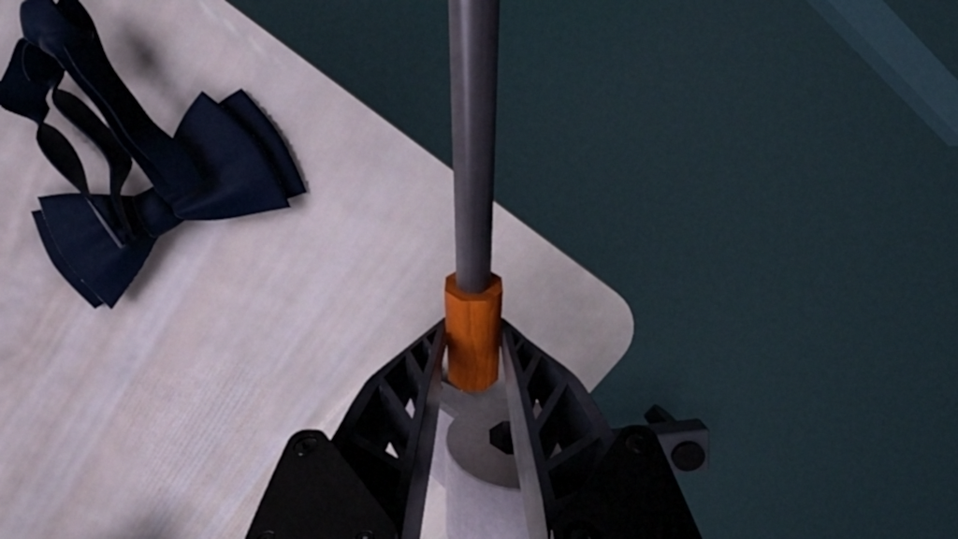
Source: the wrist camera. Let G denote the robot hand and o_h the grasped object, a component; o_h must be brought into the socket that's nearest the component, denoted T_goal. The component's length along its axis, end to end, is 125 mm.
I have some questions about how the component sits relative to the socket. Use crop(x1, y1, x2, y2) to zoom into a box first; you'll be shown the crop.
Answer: crop(330, 180, 630, 480)
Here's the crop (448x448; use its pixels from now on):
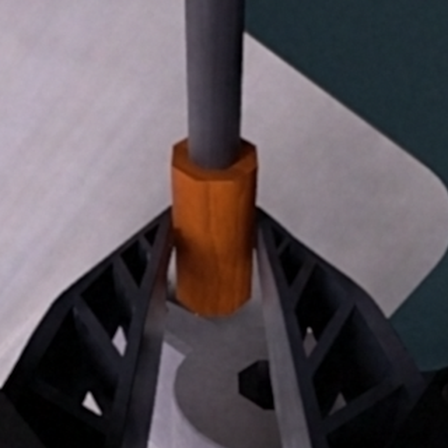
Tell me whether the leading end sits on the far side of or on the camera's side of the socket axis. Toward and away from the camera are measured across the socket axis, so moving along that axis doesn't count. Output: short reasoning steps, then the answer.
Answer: Leading end at (214, 287), socket at (277, 383)
Gap along the axis ≈ 27.3 mm
Pushed straight in, it lands at (212, 388)
Its miss has a component of 8.0 px towards the camera
Scale that way ≈ 2.61 px/mm
Offset = 8.0 / 2.61 = 3.1 mm
Answer: camera's side
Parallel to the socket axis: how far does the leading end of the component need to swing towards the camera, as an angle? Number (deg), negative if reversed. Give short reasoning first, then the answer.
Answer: If it were straight, the component would be seen about 61° from end-on
It's seen about 41° from end-on
Its tail end leans 61 - 41 = 20° towards the camera, so its leading end points away from the camera
Answer: 20
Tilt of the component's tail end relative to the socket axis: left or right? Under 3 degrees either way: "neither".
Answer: neither
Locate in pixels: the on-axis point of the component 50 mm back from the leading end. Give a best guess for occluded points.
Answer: (214, 106)
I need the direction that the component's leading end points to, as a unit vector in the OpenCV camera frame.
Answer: [-0.01, 0.82, 0.58]
